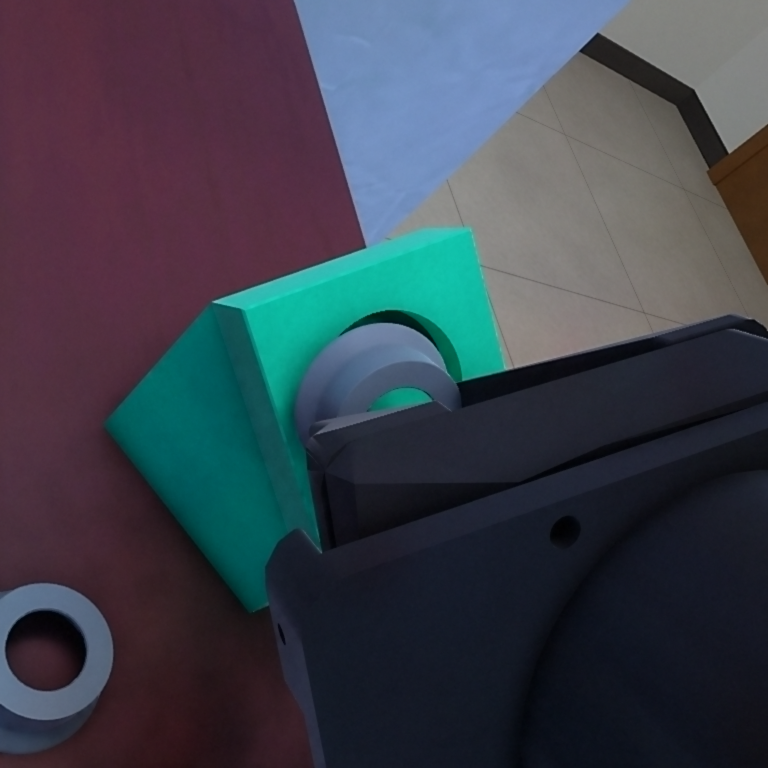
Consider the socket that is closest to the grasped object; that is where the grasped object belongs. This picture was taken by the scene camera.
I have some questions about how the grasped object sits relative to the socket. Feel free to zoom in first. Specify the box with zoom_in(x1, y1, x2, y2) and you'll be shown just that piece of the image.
zoom_in(250, 200, 630, 580)
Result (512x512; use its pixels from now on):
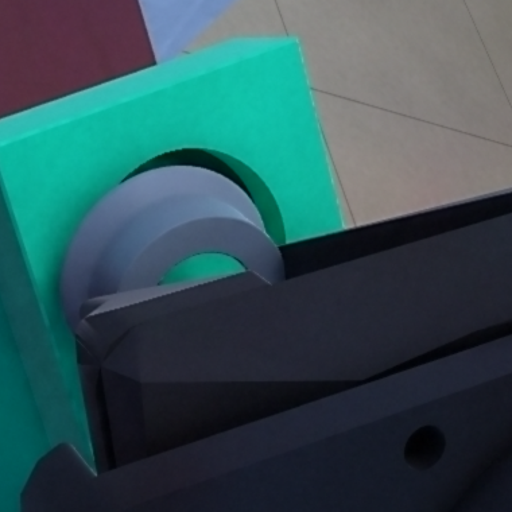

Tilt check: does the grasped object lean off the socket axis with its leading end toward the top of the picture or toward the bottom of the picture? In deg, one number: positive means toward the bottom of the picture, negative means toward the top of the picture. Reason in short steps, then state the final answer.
Leading end at (165, 272)
10 mm back along its center line: (189, 294)
If it were straight, that would be at (191, 281)
The difference has a component of 13.1 px toward the bottom of the picture
At about 6.12 px/mm, that's 13.1 / 6.12 = 2.1 mm
Its tail end leans asin(2.1 / 10) = 12° that way, so its leading end points toward the top of the picture
Answer: -12

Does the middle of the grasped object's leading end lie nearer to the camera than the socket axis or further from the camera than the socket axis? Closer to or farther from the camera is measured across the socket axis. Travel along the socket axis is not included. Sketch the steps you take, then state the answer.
Leading end at (165, 272), socket at (191, 257)
Gap along the axis ≈ 6.3 mm
Pushed straight in, it lands at (150, 266)
Its miss has a component of 35.5 px nearer to the camera
Scale that way ≈ 5.07 px/mm
Offset = 35.5 / 5.07 = 7.0 mm
Answer: nearer

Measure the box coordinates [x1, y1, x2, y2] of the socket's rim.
[89, 148, 286, 364]

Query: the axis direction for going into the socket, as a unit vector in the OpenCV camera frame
[-0.43, -0.14, 0.89]

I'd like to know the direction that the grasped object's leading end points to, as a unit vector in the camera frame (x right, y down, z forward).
[-0.40, -0.36, 0.84]
